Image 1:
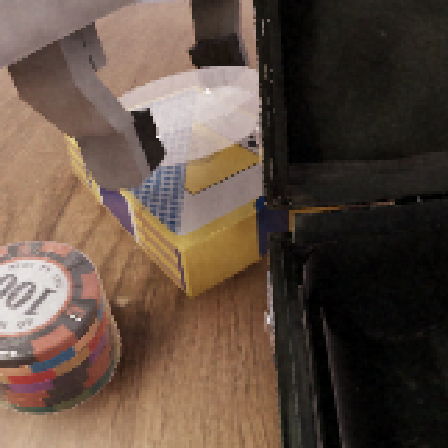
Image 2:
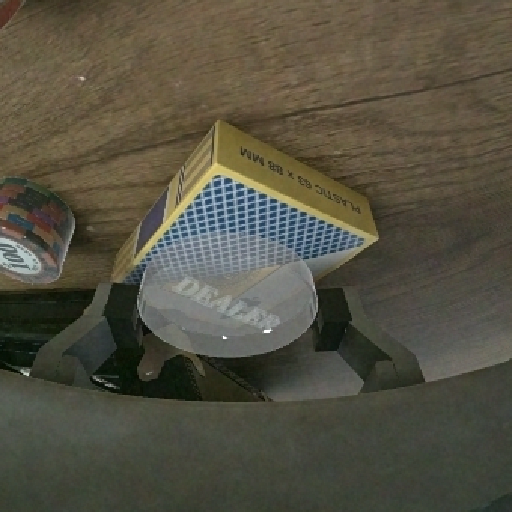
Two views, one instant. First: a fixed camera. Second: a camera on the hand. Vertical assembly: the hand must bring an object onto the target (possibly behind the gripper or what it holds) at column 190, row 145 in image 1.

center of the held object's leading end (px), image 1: (185,124)
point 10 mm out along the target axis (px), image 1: (187,120)
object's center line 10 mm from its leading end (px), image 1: (177,98)
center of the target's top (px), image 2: (228,274)
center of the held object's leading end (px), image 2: (227,293)
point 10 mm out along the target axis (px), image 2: (228,298)
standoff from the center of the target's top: 8.4 mm
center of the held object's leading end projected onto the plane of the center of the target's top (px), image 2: (227,273)
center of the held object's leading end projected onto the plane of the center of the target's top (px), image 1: (188,145)
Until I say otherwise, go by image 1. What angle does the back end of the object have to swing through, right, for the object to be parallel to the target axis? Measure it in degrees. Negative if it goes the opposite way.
9
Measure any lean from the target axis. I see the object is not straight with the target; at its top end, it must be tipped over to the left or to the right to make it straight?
It must be tipped to the right.
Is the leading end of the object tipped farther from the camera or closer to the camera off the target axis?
closer
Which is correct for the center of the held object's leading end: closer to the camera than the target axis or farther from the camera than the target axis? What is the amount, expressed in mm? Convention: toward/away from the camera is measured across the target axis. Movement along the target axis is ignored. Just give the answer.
0.1 mm farther
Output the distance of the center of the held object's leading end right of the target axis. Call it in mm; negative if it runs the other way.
-0.9
